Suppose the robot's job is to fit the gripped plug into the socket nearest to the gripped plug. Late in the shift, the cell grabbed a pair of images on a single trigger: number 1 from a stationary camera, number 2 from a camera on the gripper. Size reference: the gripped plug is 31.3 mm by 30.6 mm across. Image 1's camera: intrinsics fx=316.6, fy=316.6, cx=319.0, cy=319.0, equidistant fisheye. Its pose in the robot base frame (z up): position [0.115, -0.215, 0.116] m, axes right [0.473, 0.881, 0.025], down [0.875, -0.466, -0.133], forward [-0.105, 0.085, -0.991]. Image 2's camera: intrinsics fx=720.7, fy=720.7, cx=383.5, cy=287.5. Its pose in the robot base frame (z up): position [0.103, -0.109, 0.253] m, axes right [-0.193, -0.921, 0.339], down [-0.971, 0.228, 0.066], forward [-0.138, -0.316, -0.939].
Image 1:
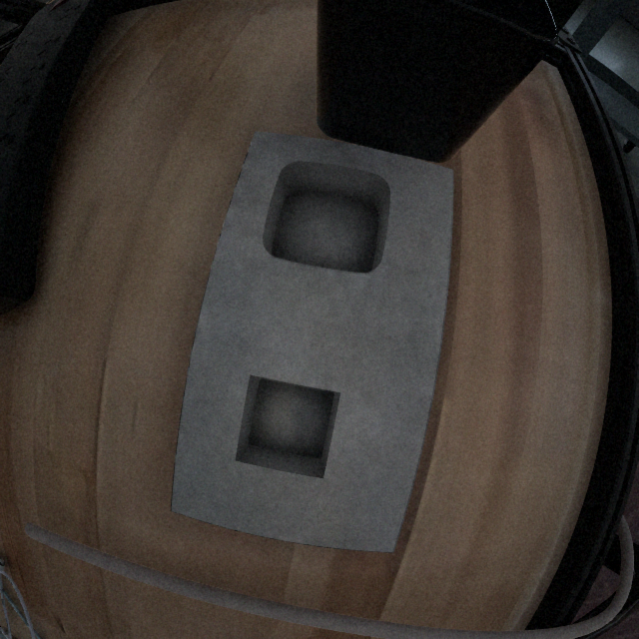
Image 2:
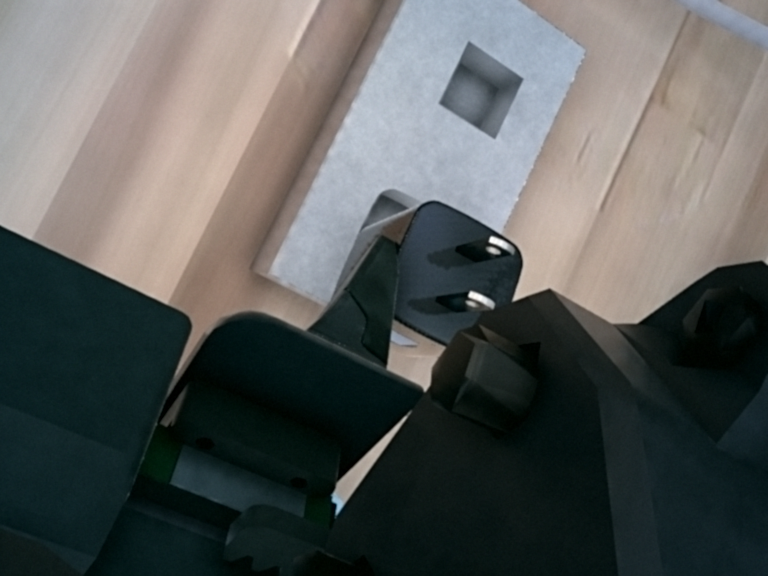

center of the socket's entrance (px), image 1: x=329, y=211
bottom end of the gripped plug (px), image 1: x=392, y=98
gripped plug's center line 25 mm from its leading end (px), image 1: x=423, y=15
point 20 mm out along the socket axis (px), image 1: x=333, y=171
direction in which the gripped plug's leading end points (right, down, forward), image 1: [-0.01, -0.02, 1.00]
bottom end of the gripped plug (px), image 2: x=391, y=291
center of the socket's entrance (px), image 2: x=405, y=250
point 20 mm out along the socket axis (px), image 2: x=430, y=252
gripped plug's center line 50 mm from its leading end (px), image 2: x=483, y=274
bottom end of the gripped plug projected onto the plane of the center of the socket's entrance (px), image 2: x=357, y=284
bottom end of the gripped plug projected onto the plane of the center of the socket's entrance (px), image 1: x=370, y=170
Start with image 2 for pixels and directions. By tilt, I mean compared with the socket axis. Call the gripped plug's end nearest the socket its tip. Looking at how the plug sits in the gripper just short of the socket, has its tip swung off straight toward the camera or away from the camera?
Its tip has swung 2° toward the camera.
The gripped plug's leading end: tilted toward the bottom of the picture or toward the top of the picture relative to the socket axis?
down
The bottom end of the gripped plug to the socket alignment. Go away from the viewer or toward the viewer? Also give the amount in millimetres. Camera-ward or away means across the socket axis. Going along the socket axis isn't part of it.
away, 14.8 mm
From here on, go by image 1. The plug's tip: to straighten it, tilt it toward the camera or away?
Toward, by 9°.
